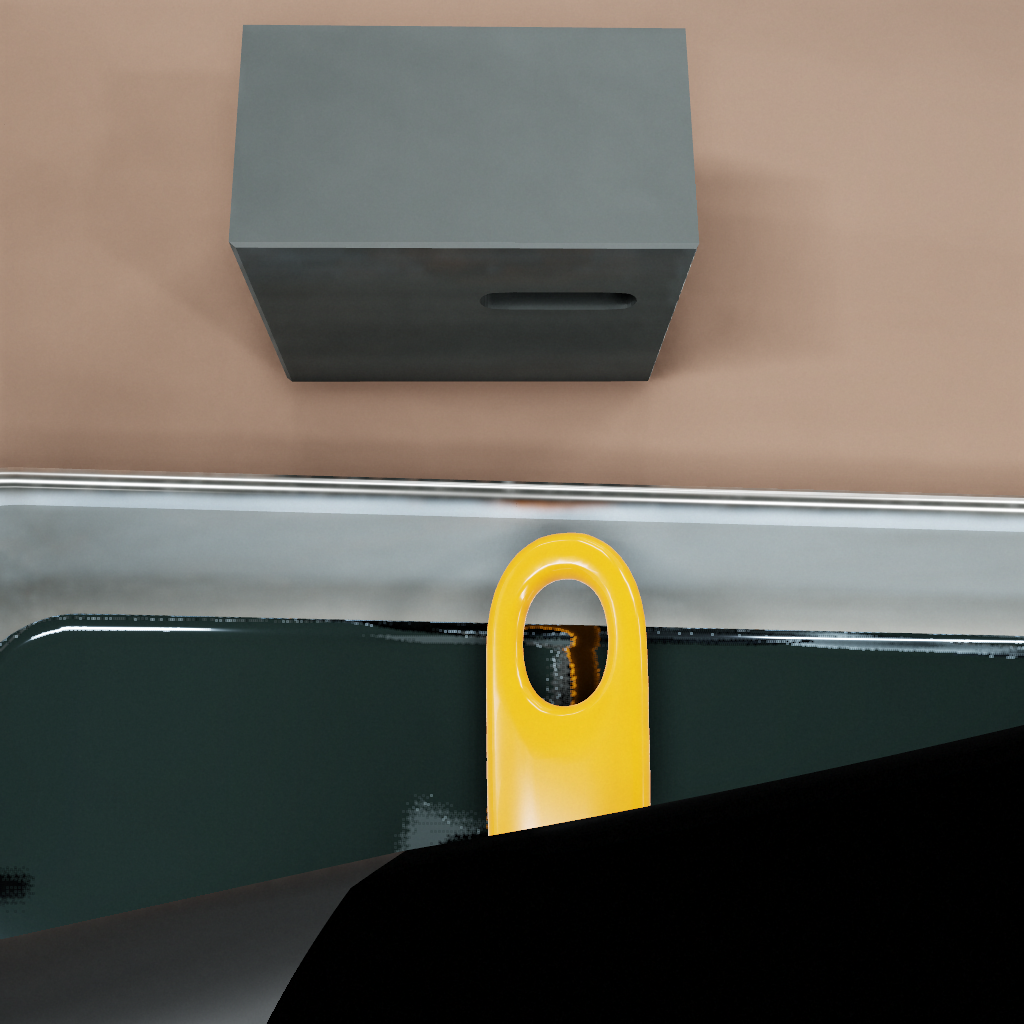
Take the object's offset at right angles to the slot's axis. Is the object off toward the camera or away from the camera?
toward the camera
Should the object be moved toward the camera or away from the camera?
away from the camera
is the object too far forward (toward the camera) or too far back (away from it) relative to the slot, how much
too far forward, 0.8 mm
